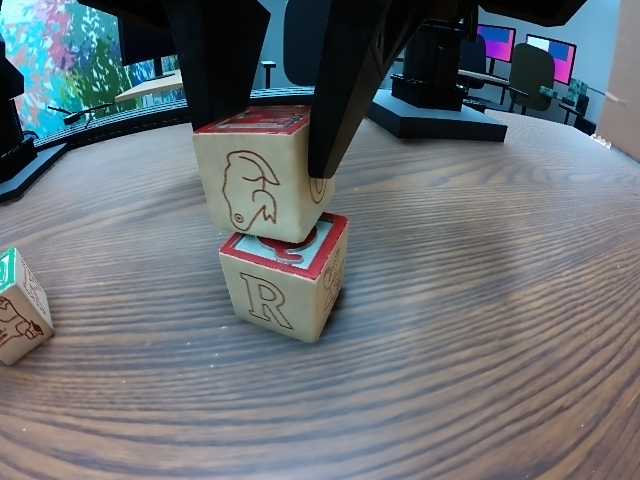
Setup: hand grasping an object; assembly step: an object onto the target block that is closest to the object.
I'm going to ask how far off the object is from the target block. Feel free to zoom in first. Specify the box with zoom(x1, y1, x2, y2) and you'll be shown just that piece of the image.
zoom(130, 60, 420, 350)
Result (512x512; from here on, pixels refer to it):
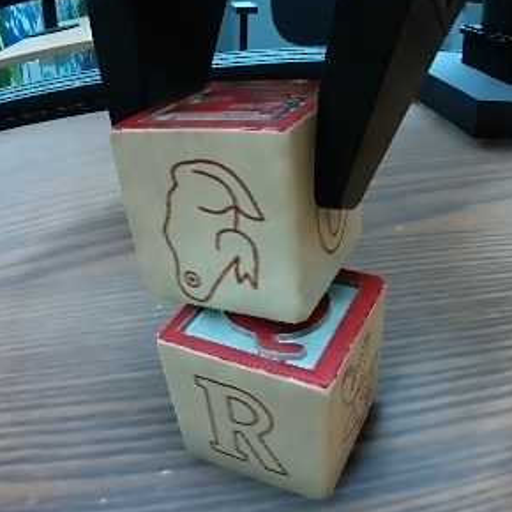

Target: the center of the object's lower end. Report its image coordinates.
(259, 263)

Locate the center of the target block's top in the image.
(276, 305)

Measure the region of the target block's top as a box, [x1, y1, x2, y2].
[150, 244, 389, 392]

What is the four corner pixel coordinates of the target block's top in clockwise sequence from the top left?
(240, 244), (389, 276), (330, 392), (150, 337)

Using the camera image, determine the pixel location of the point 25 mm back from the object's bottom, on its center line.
(241, 129)

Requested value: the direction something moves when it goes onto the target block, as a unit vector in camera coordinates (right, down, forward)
[-0.02, 0.78, 0.62]

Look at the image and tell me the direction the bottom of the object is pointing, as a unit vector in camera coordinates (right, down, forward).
[0.04, 0.80, 0.60]

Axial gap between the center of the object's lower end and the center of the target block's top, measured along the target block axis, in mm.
1 mm

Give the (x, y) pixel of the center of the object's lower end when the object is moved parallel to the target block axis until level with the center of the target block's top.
(259, 270)

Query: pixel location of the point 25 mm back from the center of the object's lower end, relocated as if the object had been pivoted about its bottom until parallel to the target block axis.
(251, 129)

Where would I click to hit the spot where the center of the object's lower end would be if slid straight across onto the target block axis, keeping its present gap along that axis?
(276, 298)

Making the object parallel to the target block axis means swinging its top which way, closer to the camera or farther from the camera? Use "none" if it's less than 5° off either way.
none

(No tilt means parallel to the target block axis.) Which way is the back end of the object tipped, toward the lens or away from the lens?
Away from the lens

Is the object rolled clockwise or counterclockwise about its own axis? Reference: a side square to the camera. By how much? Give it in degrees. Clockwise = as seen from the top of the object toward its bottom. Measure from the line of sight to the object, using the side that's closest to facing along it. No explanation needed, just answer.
Clockwise, 31°

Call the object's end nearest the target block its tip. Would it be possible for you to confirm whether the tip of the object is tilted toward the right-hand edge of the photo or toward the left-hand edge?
It is tilted toward the right-hand edge.

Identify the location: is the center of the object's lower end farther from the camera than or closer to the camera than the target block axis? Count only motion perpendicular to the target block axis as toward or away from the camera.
Farther
